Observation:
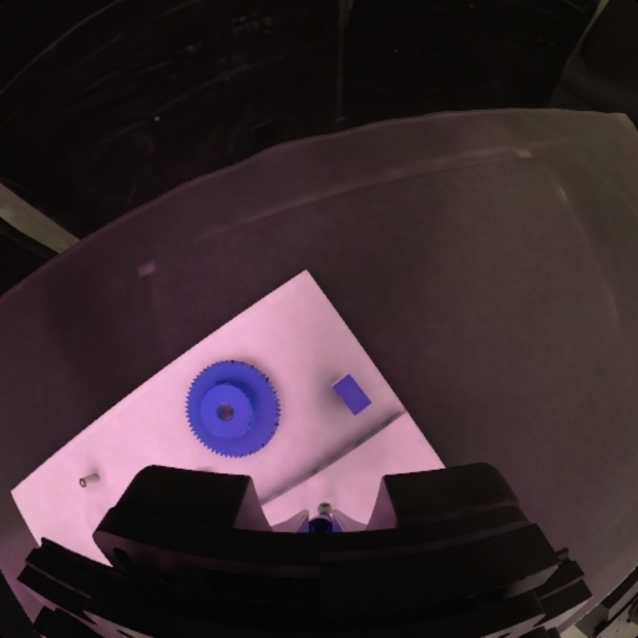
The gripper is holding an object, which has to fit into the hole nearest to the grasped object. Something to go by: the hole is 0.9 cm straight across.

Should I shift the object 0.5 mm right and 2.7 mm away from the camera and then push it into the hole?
No. Swing the object's tail end 4° right and 15° away from the camera, pivoting on its leading end. Then make that move, and guide it straight in.
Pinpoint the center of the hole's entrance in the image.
(324, 509)
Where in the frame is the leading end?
(324, 519)
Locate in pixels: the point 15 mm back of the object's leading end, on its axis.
(321, 524)
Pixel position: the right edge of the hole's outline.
(332, 509)
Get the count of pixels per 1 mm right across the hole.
1.6
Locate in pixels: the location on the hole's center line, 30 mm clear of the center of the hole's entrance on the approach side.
(325, 531)
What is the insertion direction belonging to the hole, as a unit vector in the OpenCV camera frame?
[0.01, 0.18, 0.98]
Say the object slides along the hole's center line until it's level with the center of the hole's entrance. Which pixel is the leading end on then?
(323, 505)
